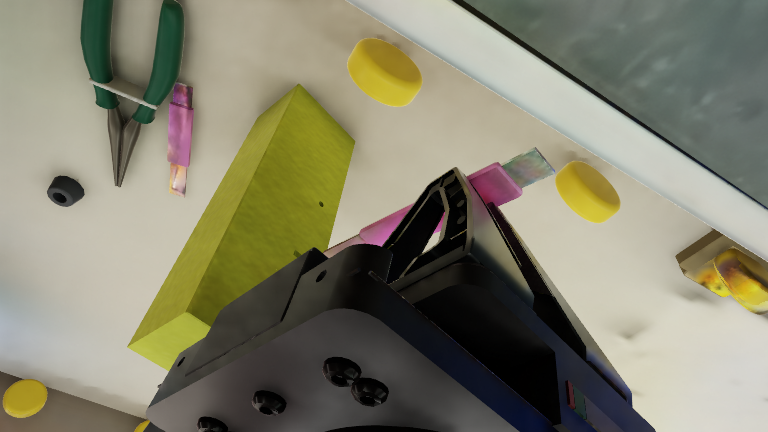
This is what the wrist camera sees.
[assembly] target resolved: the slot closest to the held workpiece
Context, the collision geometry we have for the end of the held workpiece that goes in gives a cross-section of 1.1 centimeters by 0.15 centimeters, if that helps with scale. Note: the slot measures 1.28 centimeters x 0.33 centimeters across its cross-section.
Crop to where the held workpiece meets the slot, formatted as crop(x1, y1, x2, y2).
crop(270, 200, 420, 350)
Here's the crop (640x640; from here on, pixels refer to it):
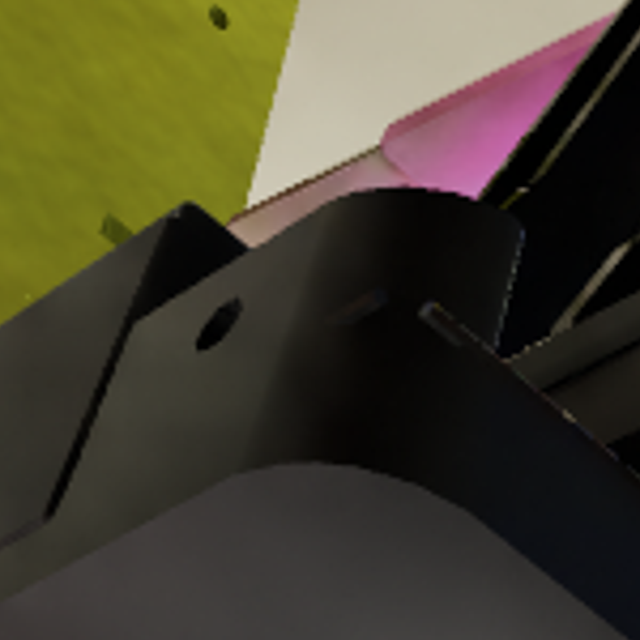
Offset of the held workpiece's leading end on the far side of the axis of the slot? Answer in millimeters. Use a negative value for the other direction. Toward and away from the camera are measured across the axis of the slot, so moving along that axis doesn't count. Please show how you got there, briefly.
Leading end at (265, 253), slot at (146, 257)
Gap along the axis ≈ 12.1 mm
Pushed straight in, it lands at (184, 297)
Its miss has a component of 13.7 px away from the camera
Scale that way ≈ 5.95 px/mm
Offset = 13.7 / 5.95 = 2.3 mm
=> 2.3
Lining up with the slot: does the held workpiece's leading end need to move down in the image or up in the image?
Up
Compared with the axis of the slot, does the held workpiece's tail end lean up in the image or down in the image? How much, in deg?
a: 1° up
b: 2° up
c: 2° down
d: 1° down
c
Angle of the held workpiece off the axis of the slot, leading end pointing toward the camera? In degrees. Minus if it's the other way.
-12
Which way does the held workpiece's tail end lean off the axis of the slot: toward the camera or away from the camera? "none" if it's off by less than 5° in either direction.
Toward
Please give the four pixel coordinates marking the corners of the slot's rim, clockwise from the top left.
(106, 210), (192, 280), (185, 303), (99, 233)
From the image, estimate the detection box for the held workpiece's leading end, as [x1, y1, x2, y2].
[224, 216, 305, 290]
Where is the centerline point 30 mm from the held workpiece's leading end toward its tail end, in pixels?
(457, 164)
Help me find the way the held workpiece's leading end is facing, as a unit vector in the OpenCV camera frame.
[-0.68, 0.34, 0.65]
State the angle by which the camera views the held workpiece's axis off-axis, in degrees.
42°
